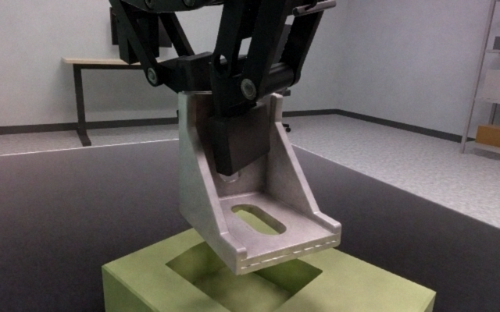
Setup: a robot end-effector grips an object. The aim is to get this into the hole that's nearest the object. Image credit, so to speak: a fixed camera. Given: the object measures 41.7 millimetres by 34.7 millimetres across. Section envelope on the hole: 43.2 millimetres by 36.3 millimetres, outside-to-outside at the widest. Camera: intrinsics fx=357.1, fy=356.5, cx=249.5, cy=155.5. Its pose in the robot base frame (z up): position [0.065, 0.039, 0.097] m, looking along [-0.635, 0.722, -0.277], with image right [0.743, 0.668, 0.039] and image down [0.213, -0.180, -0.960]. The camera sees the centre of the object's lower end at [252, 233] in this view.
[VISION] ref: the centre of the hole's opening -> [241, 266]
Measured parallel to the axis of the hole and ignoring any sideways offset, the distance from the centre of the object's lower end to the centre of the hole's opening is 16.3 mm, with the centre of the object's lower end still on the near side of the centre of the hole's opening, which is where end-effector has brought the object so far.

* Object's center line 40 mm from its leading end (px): [261, 104]
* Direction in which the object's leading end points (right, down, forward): [-0.06, 0.96, 0.26]
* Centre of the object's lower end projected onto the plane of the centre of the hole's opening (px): [250, 278]
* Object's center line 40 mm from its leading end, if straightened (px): [258, 104]
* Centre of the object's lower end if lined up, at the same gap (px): [242, 223]
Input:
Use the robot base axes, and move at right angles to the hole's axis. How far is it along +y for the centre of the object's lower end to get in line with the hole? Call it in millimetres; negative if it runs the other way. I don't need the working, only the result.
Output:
3
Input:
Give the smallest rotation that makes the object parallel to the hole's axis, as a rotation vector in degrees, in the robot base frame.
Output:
[1, -1, 0]
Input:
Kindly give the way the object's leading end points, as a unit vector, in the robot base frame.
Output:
[-0.01, -0.03, -1.00]
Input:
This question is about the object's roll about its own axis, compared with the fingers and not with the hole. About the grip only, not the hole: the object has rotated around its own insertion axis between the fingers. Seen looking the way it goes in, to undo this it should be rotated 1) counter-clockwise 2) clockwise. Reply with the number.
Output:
1
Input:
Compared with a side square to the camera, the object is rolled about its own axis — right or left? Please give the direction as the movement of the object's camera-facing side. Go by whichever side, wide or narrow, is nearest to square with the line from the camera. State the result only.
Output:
Right
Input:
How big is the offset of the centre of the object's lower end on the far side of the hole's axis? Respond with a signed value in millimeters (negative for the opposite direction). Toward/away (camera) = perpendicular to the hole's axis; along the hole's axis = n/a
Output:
-7
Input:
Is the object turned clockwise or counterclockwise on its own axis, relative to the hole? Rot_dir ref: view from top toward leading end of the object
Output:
Clockwise
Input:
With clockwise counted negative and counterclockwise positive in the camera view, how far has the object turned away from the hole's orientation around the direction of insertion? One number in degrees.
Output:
-16°
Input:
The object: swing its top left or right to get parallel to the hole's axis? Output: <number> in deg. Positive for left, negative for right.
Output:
1
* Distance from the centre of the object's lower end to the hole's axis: 7 mm
